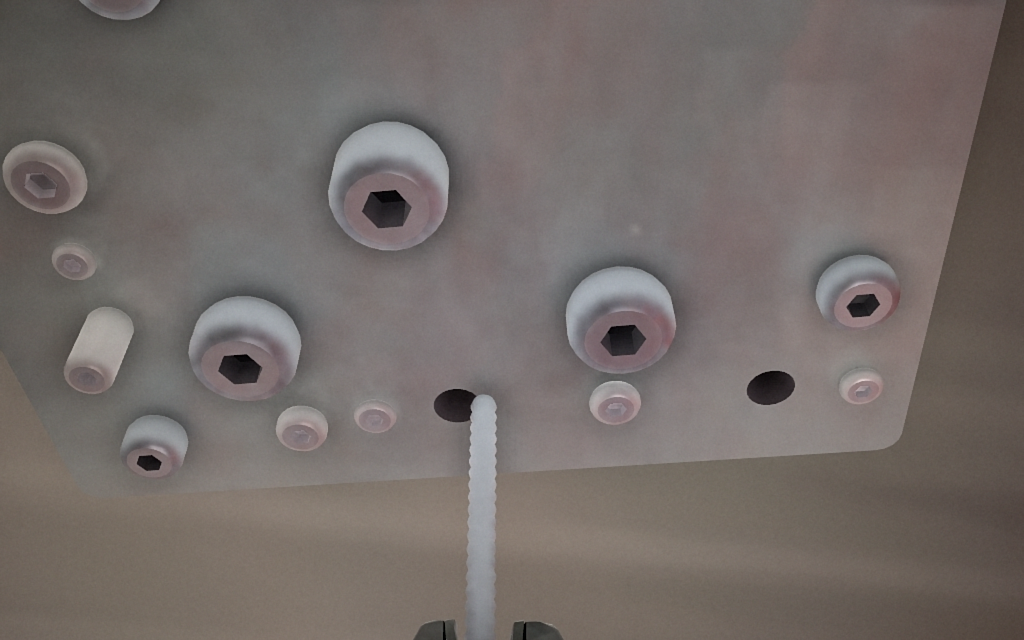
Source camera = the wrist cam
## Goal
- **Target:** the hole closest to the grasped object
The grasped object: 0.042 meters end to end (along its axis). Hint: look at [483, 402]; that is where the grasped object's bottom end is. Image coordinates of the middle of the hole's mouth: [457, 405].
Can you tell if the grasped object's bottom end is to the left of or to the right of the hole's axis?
Right

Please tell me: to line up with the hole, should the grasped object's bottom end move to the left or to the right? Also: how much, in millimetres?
3.4 mm left

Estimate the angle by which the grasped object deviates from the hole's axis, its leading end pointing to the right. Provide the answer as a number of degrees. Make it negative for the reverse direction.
0

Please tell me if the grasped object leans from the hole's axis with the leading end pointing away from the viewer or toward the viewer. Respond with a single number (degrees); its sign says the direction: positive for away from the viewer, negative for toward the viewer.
1

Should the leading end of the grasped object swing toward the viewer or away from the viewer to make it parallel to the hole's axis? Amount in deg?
1° toward

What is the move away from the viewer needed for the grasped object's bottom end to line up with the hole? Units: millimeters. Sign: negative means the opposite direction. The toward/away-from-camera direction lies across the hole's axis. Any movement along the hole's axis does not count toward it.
2.4

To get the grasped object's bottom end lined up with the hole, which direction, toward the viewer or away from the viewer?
Away

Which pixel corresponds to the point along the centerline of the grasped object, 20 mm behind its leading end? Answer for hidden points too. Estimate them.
[481, 526]

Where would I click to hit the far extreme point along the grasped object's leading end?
[483, 411]

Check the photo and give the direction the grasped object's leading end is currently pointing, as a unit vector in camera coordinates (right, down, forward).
[-0.01, -0.63, 0.77]

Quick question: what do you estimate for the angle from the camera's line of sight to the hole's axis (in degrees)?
45

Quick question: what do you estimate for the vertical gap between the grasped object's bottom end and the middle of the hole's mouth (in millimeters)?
1.6

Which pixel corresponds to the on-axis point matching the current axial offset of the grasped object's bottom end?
[457, 414]

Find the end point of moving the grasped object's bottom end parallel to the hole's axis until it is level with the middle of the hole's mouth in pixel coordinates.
[483, 393]

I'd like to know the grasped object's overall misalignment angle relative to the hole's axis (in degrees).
1
